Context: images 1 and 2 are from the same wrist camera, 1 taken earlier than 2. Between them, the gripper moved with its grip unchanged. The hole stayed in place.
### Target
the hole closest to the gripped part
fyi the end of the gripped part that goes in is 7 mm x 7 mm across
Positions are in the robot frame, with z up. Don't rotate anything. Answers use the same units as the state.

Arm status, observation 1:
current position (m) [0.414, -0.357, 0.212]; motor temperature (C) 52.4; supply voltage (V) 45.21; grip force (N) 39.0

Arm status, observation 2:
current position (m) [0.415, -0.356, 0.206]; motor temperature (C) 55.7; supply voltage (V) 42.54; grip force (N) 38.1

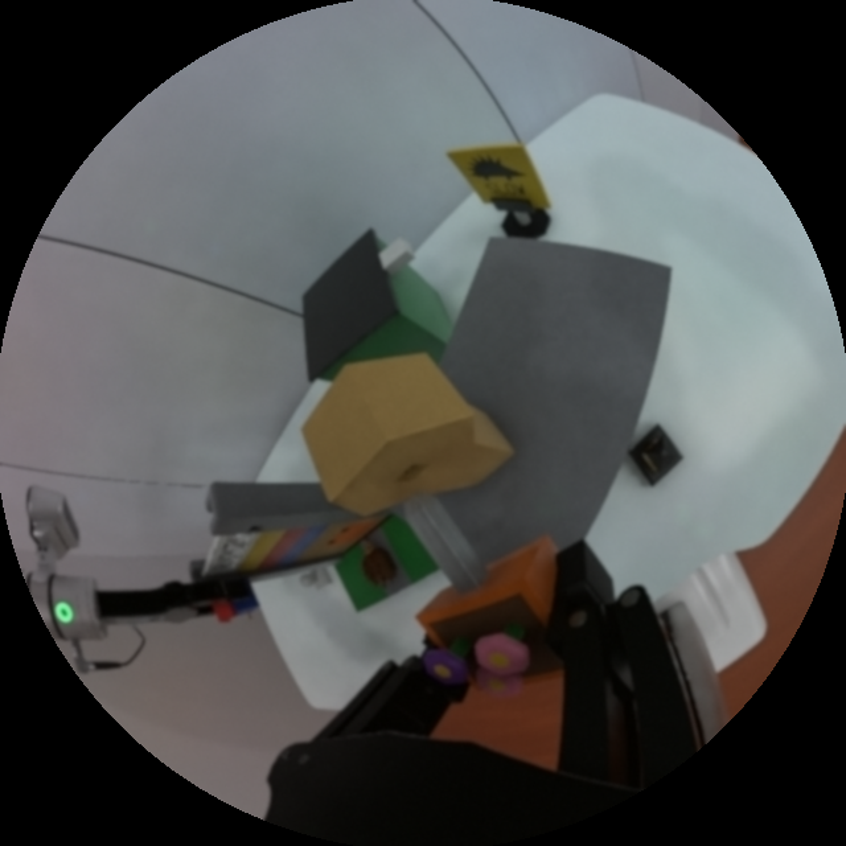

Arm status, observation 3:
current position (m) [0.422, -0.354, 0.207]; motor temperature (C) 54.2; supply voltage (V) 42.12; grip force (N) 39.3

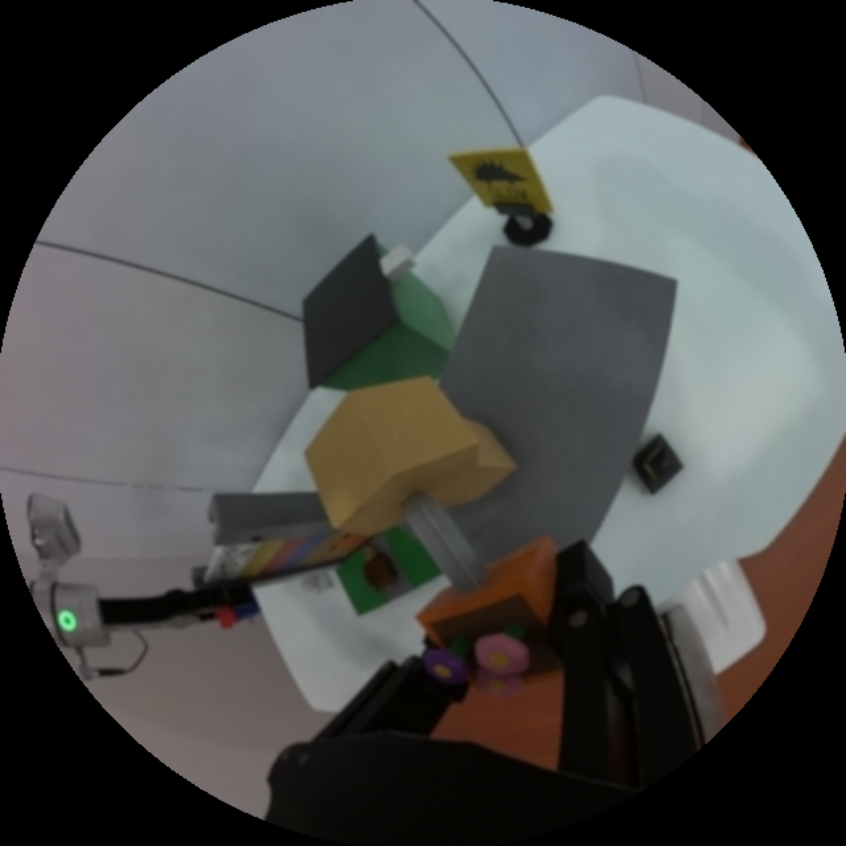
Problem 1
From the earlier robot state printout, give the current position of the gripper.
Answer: [0.422, -0.354, 0.207]
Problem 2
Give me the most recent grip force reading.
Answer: 39.3 N
